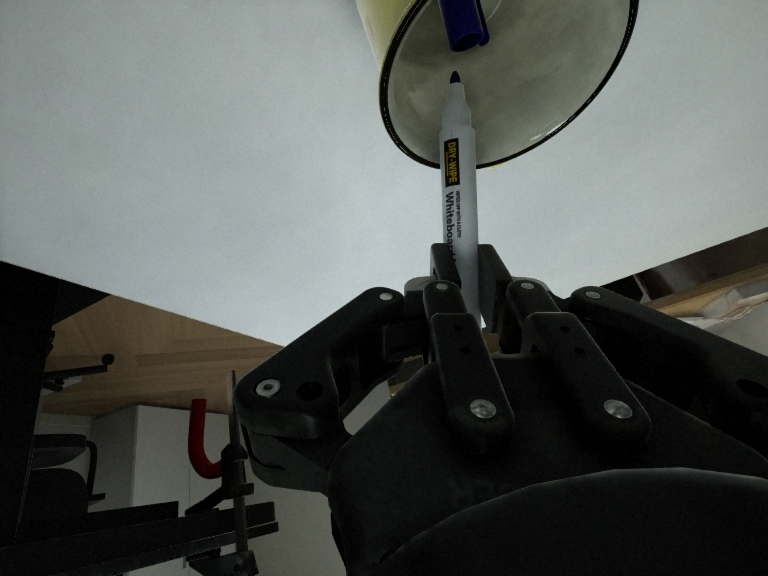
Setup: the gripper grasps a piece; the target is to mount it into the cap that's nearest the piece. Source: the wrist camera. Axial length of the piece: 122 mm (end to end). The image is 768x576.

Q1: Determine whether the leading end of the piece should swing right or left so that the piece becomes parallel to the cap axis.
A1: Left
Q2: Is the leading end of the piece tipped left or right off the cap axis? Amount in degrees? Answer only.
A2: 11° right
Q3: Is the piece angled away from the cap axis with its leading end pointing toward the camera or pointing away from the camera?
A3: Away
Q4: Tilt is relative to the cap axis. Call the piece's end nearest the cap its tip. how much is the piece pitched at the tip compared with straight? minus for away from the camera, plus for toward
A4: -12°
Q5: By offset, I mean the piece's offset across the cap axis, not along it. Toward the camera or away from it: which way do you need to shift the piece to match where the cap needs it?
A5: Away
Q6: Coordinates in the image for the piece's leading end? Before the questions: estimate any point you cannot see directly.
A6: [454, 71]
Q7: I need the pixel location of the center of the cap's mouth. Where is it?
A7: [466, 42]
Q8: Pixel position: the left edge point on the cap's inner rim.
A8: [452, 48]
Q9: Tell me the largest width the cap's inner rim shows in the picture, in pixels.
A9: 31
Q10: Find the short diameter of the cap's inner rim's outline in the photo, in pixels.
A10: 13
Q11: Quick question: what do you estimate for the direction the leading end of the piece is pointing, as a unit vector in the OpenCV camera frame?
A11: [-0.02, -1.00, 0.09]
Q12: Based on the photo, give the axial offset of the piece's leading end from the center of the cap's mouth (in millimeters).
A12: 13
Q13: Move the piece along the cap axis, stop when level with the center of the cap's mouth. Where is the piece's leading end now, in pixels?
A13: [447, 41]
